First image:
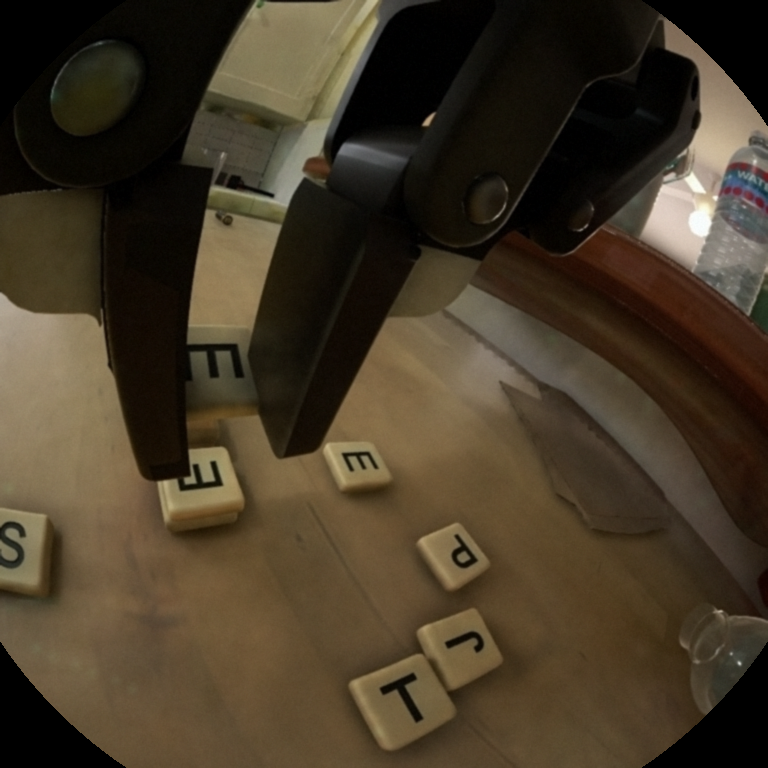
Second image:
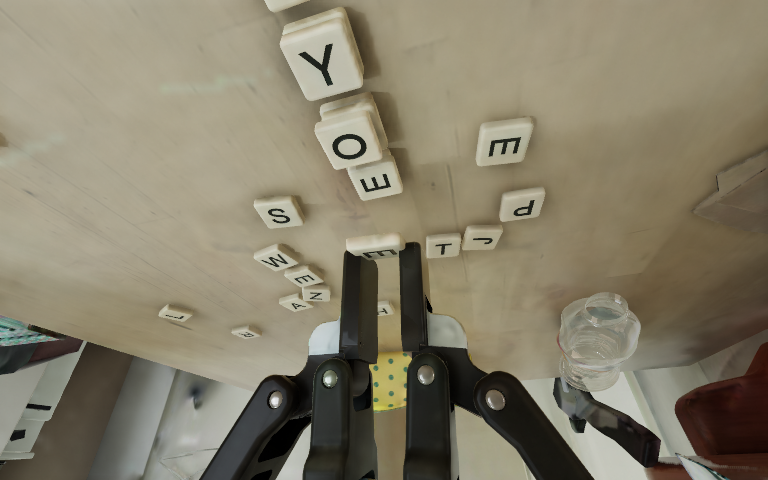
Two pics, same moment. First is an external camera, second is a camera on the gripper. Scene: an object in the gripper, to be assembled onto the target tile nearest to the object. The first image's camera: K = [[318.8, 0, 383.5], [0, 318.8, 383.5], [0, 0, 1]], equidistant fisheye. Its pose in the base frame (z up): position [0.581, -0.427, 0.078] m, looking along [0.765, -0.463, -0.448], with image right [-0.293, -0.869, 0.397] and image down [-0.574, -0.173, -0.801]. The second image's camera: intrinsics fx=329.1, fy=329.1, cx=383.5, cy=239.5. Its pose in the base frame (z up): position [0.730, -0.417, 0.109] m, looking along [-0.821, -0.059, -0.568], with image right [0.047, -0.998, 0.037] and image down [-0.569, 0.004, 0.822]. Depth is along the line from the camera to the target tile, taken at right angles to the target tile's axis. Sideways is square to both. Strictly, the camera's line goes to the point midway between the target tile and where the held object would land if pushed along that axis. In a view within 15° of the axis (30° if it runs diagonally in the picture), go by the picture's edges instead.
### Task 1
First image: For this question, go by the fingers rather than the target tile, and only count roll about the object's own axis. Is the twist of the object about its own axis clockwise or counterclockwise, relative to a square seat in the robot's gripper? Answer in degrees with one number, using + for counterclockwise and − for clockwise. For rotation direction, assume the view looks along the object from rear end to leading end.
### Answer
-1

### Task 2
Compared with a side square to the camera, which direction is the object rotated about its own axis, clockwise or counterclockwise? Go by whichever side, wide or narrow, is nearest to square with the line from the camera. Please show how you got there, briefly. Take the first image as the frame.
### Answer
Across its leading end, its midline runs from x=159, y=378 to x=254, y=373
Square to the camera, that would run from x=160, y=367 to x=255, y=383
So it's rolled about 14° counterclockwise
So: counterclockwise

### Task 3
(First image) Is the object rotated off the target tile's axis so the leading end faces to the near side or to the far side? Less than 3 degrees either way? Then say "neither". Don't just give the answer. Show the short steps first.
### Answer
If it were straight, the object would be seen about 55° from end-on
It's seen about 37° from end-on
Its rear end leans 55 - 37 = 18° to the near side, so its leading end points to the far side
So: far side
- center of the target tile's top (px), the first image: x=199, y=475
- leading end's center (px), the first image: x=208, y=375
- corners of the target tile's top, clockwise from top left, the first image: x=158, y=449, x=226, y=444, x=247, y=501, x=169, y=513
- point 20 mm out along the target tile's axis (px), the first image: x=203, y=414
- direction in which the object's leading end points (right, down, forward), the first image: [-0.50, 0.57, 0.65]
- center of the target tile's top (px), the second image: x=376, y=183
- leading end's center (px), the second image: x=379, y=241
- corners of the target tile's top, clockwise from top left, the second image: x=346, y=172, x=393, y=161, x=404, y=193, x=361, y=202
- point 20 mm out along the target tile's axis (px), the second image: x=377, y=221
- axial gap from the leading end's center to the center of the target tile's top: 29.4 mm
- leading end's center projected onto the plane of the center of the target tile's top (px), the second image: x=377, y=182
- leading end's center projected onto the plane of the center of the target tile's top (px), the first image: x=200, y=474
